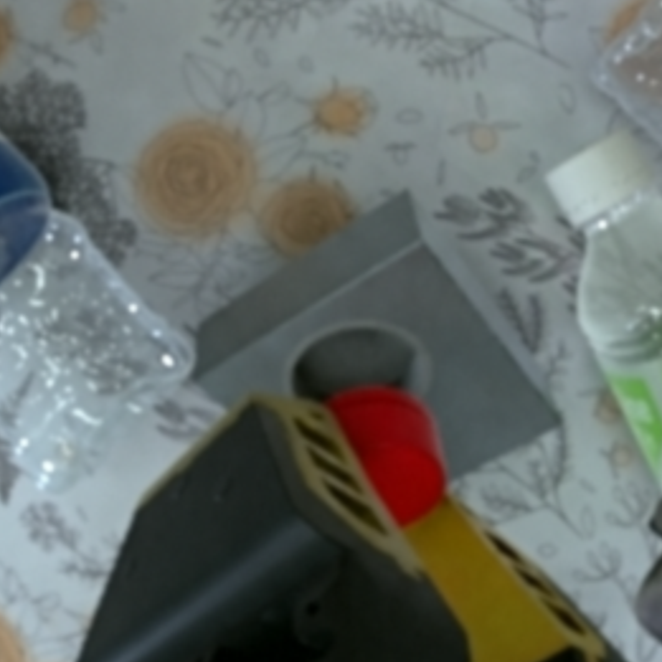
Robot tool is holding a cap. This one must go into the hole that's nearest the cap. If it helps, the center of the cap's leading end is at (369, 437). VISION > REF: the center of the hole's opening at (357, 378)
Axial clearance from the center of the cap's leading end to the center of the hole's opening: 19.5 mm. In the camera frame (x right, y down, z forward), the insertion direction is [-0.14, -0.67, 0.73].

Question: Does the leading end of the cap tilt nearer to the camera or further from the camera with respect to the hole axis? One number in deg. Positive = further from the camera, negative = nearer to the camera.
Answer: 4

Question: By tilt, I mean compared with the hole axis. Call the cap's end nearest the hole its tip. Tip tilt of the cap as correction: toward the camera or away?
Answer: As correction, the tip should be tilted 4° toward the camera.

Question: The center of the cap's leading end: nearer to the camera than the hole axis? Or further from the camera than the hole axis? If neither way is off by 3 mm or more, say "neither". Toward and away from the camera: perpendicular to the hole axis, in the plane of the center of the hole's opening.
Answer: neither

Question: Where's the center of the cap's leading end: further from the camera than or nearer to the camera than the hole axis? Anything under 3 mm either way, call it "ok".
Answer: ok
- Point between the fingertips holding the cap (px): (358, 457)
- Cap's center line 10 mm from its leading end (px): (373, 470)
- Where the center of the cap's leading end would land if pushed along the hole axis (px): (360, 376)
